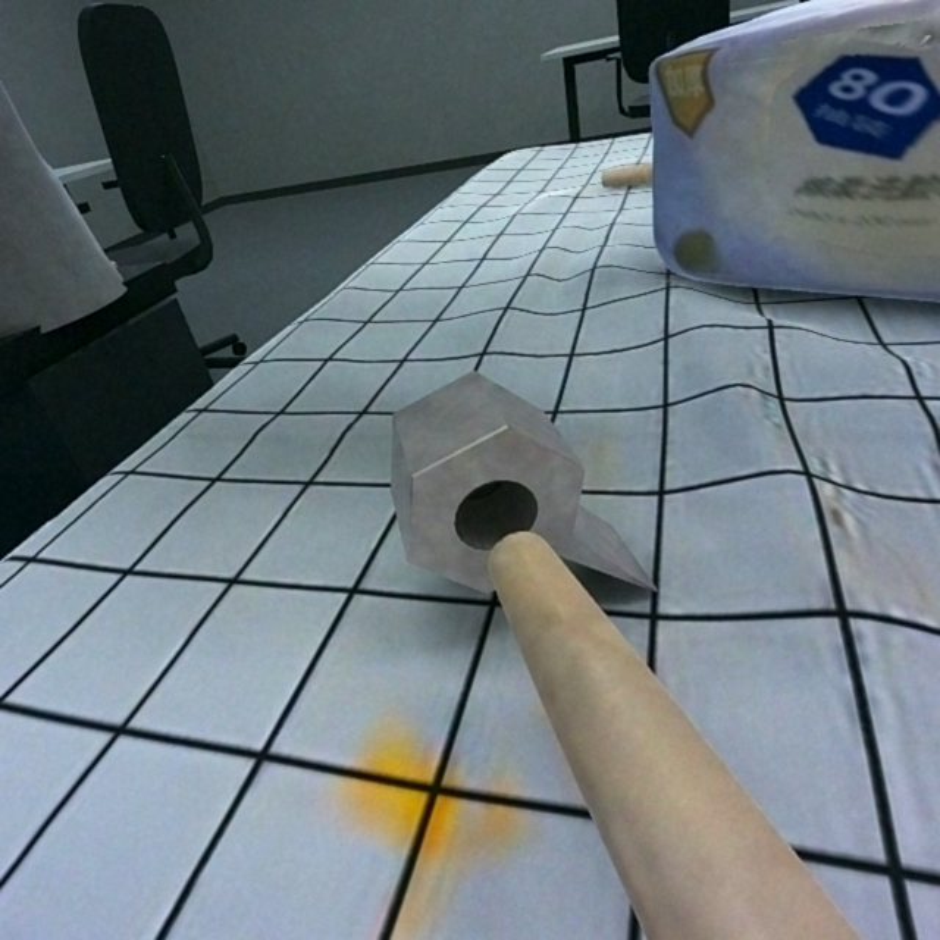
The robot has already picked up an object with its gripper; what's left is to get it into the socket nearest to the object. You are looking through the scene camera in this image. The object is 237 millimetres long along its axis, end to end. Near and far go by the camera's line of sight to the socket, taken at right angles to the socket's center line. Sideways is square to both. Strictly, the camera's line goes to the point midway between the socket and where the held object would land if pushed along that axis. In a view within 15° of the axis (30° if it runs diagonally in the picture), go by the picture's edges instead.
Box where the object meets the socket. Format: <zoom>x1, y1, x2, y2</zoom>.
<zoom>330, 410, 740, 820</zoom>
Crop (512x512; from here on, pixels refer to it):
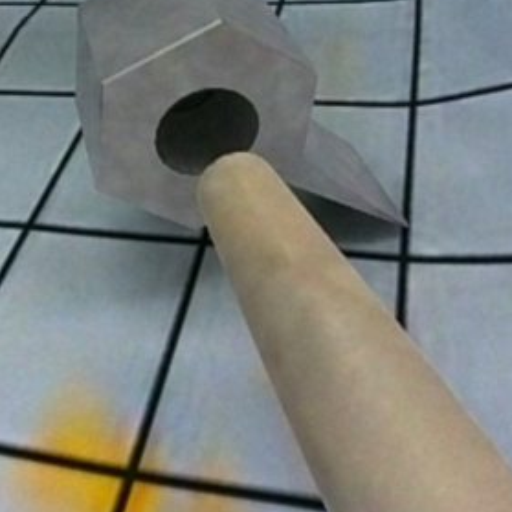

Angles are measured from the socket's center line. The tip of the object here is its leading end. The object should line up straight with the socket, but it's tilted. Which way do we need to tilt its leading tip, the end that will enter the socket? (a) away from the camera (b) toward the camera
b

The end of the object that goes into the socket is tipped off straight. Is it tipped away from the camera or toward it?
away

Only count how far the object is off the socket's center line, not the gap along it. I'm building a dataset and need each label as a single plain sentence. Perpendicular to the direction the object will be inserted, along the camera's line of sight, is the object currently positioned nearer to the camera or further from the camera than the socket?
It is positioned nearer to the camera.

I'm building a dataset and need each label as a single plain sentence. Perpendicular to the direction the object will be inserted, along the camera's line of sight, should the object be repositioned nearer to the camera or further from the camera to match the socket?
It should be repositioned further from the camera.
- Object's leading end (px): [235, 186]
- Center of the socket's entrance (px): [207, 134]
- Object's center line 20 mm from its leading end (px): [274, 255]
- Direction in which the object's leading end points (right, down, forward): [-0.17, -0.29, 0.94]
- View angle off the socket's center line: 38 deg
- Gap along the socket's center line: 16.4 mm
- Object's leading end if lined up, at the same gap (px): [236, 196]
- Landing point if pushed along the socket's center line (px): [206, 124]
